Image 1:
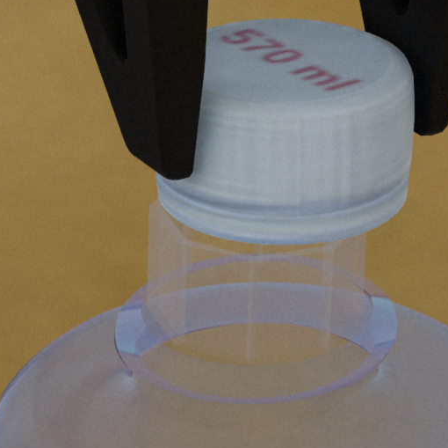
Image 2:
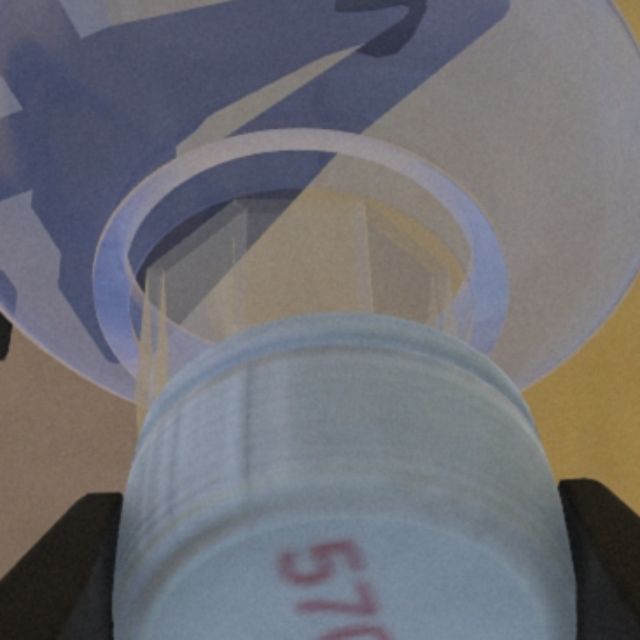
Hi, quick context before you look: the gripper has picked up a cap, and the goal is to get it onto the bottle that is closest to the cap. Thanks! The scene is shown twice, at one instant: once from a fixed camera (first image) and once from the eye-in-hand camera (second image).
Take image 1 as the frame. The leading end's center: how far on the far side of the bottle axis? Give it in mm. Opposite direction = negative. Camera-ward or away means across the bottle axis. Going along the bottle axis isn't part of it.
1

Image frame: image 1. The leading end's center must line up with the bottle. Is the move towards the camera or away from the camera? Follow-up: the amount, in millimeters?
Towards, 1 mm

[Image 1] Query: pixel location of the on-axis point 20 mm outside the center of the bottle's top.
(262, 68)

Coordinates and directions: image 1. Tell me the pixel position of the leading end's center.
(282, 195)

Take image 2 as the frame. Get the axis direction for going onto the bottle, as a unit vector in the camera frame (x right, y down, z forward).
[-0.02, -0.59, 0.81]

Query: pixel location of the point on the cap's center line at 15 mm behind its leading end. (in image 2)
(344, 616)

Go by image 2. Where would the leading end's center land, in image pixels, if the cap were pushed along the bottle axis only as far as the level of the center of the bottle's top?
(337, 446)

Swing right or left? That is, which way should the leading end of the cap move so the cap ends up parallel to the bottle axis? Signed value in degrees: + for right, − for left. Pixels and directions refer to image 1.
-1

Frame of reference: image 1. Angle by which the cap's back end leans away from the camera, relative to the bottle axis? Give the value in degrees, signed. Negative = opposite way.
4

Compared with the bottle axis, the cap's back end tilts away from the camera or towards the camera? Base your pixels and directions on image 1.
Away

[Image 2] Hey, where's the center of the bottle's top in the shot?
(300, 441)

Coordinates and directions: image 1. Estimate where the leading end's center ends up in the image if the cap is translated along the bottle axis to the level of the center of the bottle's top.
(281, 208)

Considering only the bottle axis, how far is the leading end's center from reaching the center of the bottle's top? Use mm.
2 mm

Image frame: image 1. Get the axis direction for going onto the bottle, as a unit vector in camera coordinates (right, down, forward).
[-0.02, 0.89, 0.45]

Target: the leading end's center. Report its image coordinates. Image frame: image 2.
(337, 464)

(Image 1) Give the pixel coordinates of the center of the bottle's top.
(258, 209)

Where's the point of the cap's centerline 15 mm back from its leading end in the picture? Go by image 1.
(282, 86)

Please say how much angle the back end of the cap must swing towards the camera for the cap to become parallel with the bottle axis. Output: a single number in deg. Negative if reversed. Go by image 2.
-4
